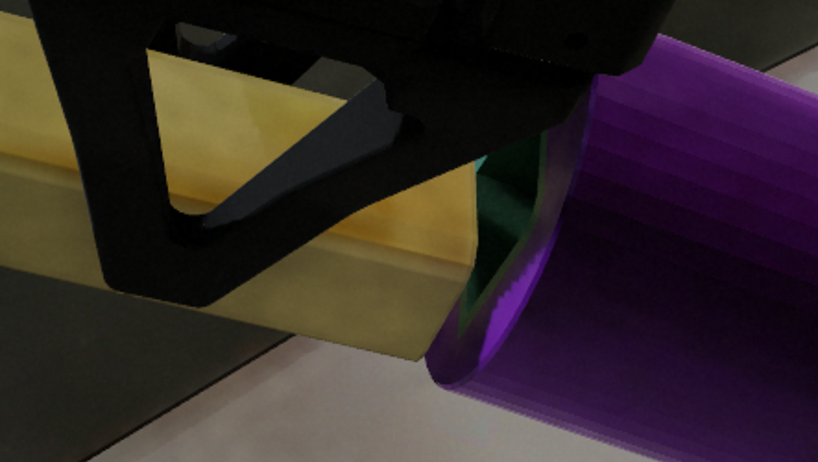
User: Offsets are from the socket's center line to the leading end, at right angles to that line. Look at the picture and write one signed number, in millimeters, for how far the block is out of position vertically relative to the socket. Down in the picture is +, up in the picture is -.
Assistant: +8.9 mm
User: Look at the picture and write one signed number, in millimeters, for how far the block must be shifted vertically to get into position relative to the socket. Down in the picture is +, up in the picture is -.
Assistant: -8.9 mm
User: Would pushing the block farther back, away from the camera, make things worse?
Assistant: Yes
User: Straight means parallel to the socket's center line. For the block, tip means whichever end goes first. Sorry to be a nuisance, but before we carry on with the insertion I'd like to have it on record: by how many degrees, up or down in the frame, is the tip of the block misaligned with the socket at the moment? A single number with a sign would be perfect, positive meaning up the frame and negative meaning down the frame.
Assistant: +5°
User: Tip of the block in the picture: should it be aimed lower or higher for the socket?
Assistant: lower
